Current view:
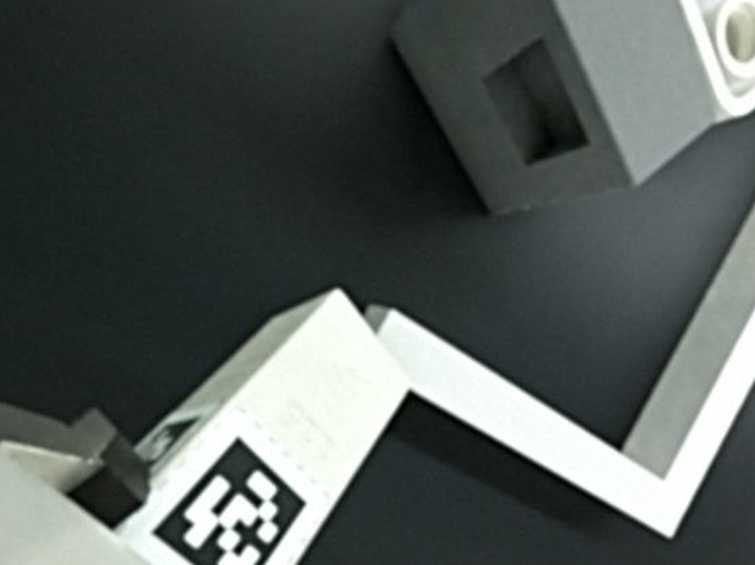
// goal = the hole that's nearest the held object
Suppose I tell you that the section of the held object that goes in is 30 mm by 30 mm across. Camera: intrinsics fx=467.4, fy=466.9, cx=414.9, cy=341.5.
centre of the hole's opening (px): x=532, y=109
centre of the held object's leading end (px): x=340, y=348
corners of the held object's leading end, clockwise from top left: x=273, y=318, x=339, y=287, x=413, y=381, x=341, y=396
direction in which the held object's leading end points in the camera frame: [0.44, -0.63, 0.64]
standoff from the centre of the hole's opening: 88 mm
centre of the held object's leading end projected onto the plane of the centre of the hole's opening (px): x=576, y=164
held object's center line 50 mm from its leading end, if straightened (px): x=175, y=477

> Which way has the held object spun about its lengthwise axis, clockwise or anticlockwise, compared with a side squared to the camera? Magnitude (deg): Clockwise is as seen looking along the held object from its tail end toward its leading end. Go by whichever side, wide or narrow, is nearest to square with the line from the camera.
clockwise, 19 degrees

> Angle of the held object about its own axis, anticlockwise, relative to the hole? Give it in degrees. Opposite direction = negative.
-1

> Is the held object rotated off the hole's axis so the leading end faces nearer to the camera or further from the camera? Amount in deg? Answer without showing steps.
further, 31 degrees

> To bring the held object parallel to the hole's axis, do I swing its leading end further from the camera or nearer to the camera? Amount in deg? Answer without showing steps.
nearer, 31 degrees

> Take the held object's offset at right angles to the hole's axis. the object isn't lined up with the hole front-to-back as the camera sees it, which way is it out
forward, toward the camera

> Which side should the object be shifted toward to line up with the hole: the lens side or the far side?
the far side

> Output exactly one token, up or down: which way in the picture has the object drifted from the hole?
down

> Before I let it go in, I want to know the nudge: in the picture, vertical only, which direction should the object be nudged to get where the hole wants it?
Up
